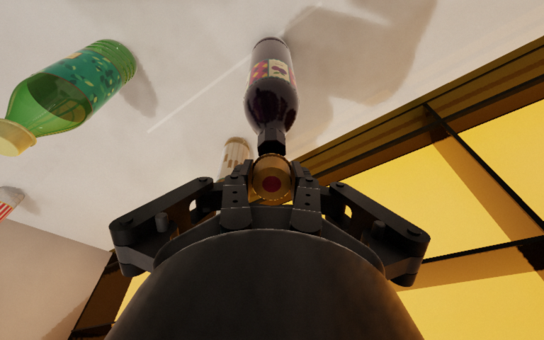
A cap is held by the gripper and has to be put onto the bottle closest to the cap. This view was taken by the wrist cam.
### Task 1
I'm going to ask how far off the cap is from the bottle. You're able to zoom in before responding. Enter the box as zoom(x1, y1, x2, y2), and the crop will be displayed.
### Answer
zoom(210, 100, 310, 200)
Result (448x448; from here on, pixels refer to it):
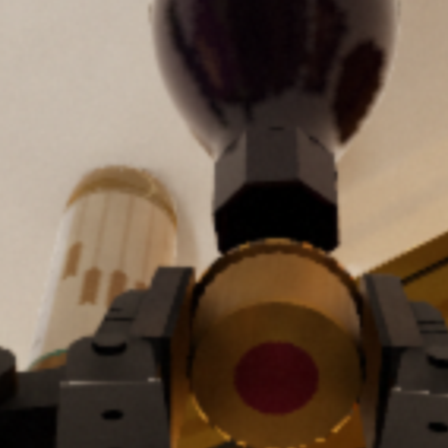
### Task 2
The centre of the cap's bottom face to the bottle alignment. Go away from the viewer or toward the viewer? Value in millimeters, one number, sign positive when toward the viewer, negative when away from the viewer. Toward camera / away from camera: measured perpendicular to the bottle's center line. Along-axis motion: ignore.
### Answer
3.9
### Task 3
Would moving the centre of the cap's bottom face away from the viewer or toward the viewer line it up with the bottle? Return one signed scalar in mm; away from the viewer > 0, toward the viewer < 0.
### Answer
-3.9
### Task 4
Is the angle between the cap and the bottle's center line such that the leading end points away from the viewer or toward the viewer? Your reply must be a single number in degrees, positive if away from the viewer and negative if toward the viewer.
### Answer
20
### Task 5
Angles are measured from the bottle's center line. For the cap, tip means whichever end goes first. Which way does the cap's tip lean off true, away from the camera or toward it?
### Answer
Away
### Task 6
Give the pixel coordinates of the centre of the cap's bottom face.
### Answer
(276, 322)
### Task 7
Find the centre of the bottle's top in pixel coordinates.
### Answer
(276, 230)
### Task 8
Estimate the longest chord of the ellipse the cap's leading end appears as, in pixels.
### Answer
179 px
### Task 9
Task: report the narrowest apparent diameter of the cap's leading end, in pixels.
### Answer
160 px
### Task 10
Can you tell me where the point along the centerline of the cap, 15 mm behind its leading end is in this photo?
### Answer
(276, 363)
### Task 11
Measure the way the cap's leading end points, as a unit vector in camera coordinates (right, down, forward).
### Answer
[0.00, -0.45, 0.89]
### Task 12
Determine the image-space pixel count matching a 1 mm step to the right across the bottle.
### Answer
5.1
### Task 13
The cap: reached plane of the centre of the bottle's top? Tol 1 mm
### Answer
no
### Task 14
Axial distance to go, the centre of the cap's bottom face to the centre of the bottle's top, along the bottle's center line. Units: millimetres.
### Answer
20.9 mm
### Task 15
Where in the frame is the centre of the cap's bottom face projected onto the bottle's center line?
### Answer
(276, 308)
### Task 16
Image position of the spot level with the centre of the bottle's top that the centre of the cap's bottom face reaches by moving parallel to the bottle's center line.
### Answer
(276, 245)
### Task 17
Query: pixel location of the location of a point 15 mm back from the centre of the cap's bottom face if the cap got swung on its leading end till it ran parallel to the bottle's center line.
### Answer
(275, 386)
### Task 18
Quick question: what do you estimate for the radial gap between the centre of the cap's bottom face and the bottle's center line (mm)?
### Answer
3.9 mm
